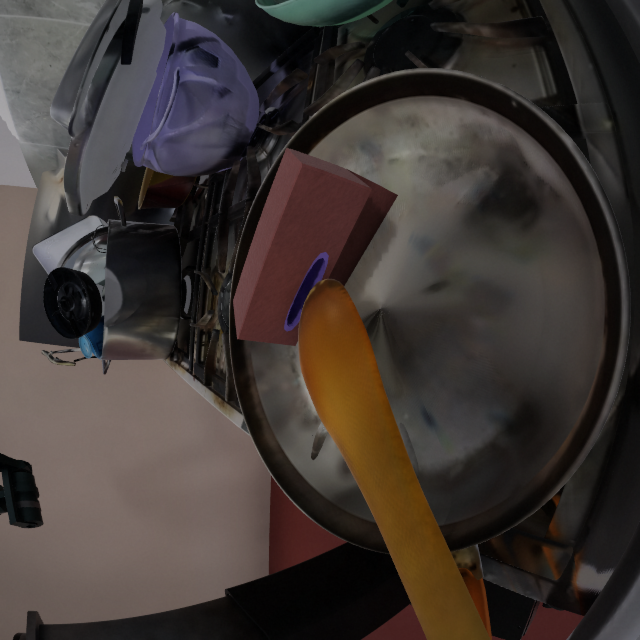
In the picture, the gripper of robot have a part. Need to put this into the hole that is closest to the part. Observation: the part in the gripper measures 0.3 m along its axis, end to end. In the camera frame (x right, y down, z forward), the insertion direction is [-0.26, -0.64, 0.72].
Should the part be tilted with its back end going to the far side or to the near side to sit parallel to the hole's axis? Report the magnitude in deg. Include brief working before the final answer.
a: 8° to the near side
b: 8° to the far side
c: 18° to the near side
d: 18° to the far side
Leading end at x=307, y=301
50 mm back along its center line: x=337, y=369
If it were straight, that would be at x=339, y=381
The difference has a component of 10.9 px to the near side
At about 1.58 px/mm, that's 10.9 / 1.58 = 6.9 mm
Its back end leans asin(6.9 / 50) = 8° that way, so its leading end points to the far side
Final answer: b
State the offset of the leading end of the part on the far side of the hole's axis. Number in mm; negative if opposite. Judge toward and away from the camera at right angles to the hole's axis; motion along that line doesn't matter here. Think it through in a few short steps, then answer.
Leading end at x=307, y=301, hole at x=305, y=294
Gap along the axis ≈ 3.2 mm
Pushed straight in, it lands at x=305, y=297
Its miss has a component of 2.8 px to the far side
Scale that way ≈ 1.59 px/mm
Offset = 2.8 / 1.59 = 1.8 mm
Final answer: 1.8
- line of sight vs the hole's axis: 39°
